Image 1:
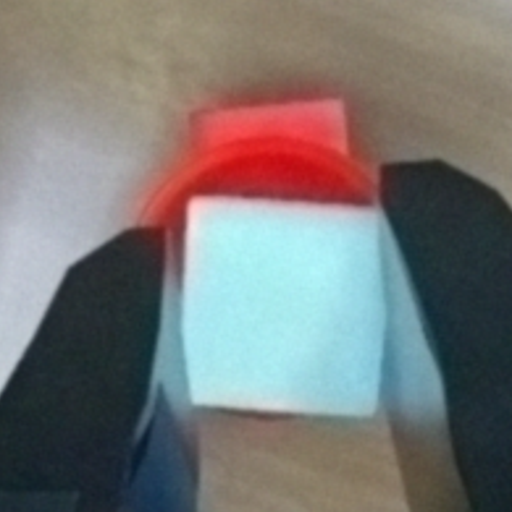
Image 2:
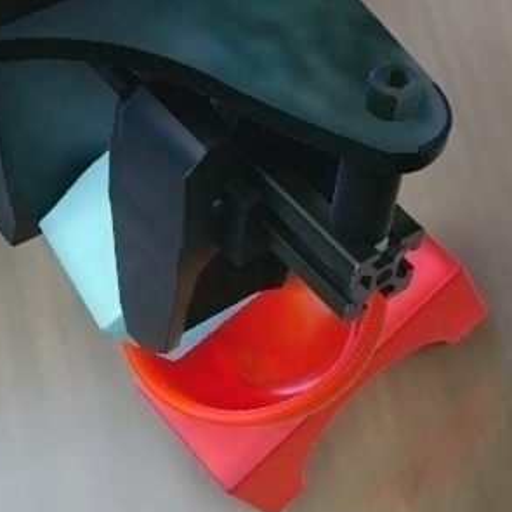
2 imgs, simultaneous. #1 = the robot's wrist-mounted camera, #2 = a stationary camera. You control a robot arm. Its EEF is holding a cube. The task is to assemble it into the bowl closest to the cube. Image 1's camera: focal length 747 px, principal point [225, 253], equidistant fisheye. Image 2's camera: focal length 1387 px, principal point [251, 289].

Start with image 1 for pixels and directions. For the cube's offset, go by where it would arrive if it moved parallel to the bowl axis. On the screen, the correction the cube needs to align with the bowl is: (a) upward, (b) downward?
(b) downward
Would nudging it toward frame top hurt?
Yes
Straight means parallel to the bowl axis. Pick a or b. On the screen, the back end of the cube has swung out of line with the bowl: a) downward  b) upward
b
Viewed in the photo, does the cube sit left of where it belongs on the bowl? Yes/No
No
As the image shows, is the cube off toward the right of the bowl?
Yes
